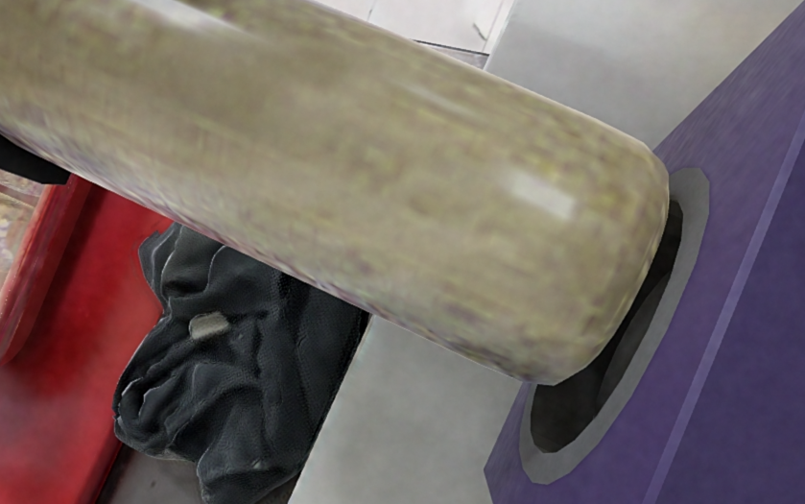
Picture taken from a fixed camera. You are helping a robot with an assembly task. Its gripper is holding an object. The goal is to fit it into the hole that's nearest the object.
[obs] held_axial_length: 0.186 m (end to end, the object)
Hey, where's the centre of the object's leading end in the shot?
[612, 288]
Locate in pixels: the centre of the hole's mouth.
[591, 325]
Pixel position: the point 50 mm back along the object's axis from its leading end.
[367, 180]
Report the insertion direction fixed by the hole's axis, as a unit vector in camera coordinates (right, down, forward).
[0.90, 0.43, -0.07]
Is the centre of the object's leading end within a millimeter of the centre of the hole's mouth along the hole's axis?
yes
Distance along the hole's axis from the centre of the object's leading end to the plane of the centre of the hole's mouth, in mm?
0.3 mm
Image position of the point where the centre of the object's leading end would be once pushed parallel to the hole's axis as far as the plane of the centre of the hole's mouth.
[613, 289]
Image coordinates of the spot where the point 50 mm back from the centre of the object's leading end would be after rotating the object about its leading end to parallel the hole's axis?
[367, 178]
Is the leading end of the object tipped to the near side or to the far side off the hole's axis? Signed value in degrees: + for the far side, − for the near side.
0
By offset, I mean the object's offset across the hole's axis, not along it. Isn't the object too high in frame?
Yes
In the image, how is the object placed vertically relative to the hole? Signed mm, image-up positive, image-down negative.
+7.7 mm
